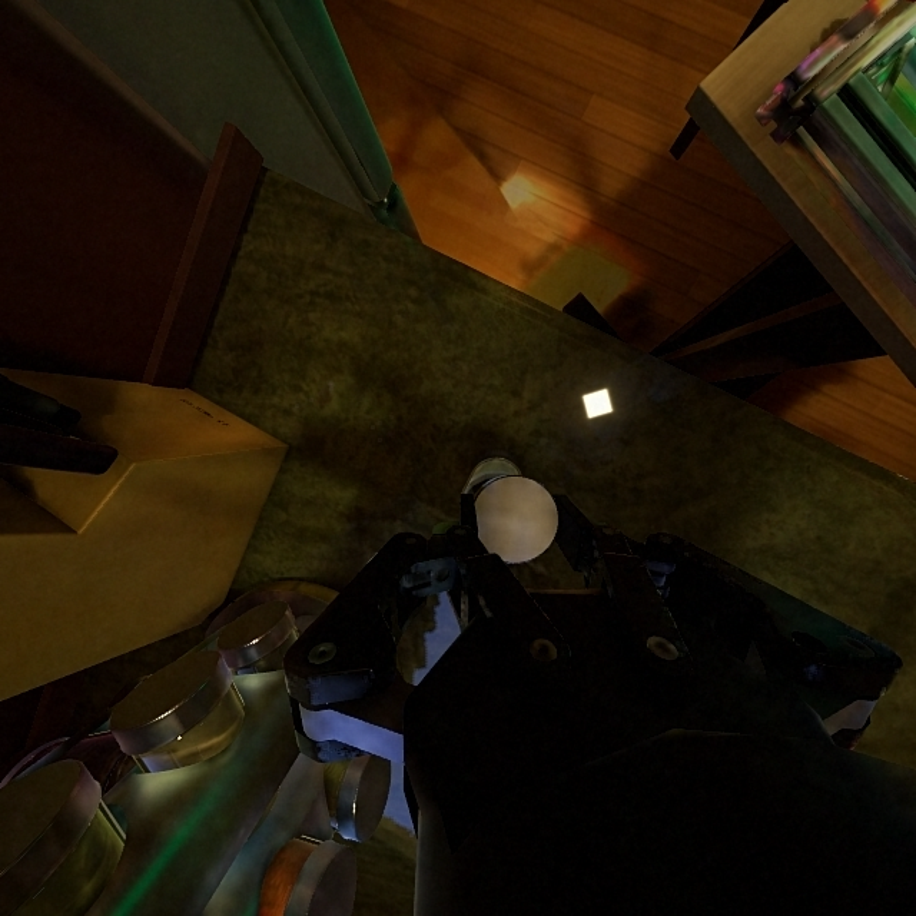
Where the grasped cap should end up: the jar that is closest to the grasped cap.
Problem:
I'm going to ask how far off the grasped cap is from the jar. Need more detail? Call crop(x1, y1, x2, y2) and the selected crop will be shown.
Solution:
crop(420, 410, 600, 590)
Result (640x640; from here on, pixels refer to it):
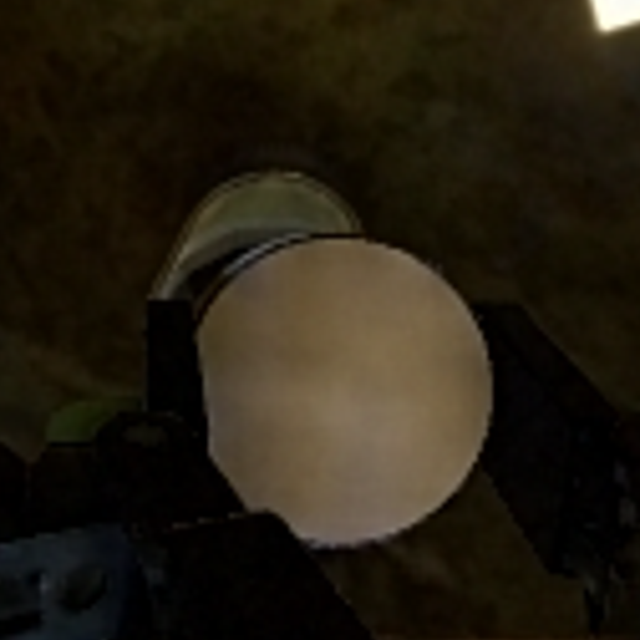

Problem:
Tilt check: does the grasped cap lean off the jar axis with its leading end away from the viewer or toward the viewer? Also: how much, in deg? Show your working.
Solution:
Leading end at (323, 380)
10 mm back along its center line: (335, 386)
If it were straight, that would be at (327, 401)
The difference has a component of 13.5 px toward the viewer
At about 6.9 px/mm, that's 13.5 / 6.9 = 2.0 mm
Its back end leans asin(2.0 / 10) = 12° that way, so its leading end points away from the viewer
So: away, 12°

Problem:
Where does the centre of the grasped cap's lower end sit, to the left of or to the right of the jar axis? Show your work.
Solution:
Leading end at (323, 380), jar at (265, 358)
Gap along the axis ≈ 7.1 mm
Pushed straight on, it lands at (321, 366)
Its miss has a component of 55.6 px to the right
Scale that way ≈ 6.43 px/mm
Offset = 55.6 / 6.43 = 8.6 mm
So: right

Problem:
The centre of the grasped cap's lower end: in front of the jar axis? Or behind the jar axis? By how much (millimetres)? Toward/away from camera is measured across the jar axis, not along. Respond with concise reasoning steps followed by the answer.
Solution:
Leading end at (323, 380), jar at (265, 358)
Gap along the axis ≈ 7.1 mm
Pushed straight on, it lands at (321, 366)
Its miss has a component of 10.7 px away from the viewer
Scale that way ≈ 6.22 px/mm
Offset = 10.7 / 6.22 = 1.7 mm
So: behind, 1.7 mm

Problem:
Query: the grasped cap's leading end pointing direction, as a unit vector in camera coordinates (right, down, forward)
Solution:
[0.00, 0.09, 1.00]

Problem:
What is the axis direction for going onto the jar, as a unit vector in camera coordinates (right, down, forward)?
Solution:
[0.12, -0.11, 0.99]
